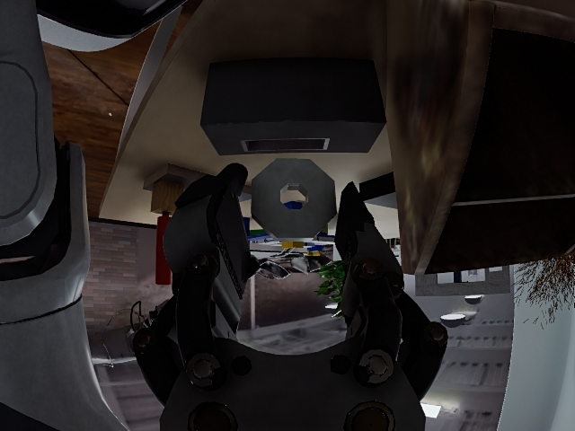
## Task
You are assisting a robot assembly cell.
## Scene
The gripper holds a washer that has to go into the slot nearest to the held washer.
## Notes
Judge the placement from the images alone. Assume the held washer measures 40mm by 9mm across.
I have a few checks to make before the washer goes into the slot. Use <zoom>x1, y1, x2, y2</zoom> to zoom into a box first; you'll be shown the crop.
<zoom>200, 50, 410, 260</zoom>
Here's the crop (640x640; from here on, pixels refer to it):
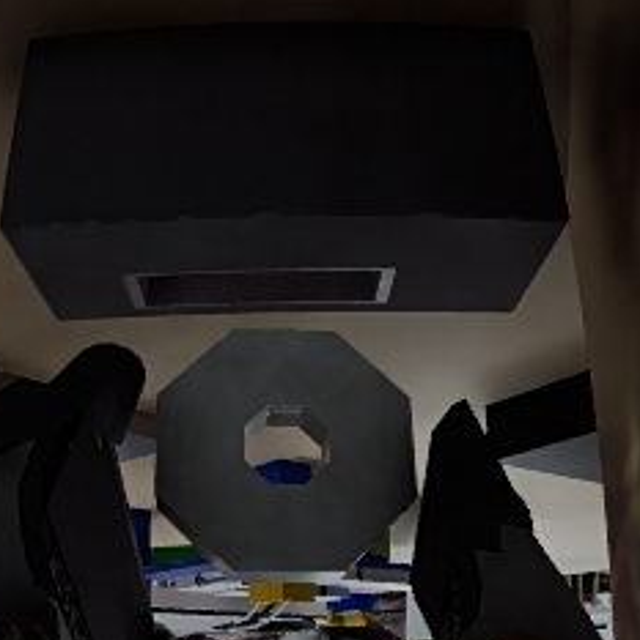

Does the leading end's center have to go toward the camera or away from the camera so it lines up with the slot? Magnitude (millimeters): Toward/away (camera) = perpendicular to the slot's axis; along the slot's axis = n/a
away, 10 mm

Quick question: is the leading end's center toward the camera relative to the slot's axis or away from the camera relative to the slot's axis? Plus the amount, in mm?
toward, 10 mm
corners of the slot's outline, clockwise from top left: (135, 276), (382, 270), (374, 301), (146, 306)

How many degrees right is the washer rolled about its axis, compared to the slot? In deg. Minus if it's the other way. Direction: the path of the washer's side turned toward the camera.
5

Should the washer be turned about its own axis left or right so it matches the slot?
left

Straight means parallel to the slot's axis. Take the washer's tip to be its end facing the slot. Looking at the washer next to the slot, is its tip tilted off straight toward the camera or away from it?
Its tip is tilted off away from the camera.

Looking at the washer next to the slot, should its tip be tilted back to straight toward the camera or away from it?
Its tip should be tilted back toward the camera.
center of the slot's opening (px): (259, 287)
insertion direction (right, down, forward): [-0.01, -0.98, 0.20]
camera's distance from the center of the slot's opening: 15.5 cm
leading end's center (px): (281, 341)
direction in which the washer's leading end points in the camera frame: [-0.01, -0.96, 0.28]
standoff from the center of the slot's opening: 15 mm
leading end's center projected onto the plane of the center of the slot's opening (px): (280, 261)
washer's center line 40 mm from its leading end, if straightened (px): (286, 581)

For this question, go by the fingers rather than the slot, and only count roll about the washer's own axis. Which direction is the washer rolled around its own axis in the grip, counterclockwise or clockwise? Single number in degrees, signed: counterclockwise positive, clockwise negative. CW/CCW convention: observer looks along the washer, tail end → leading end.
-6
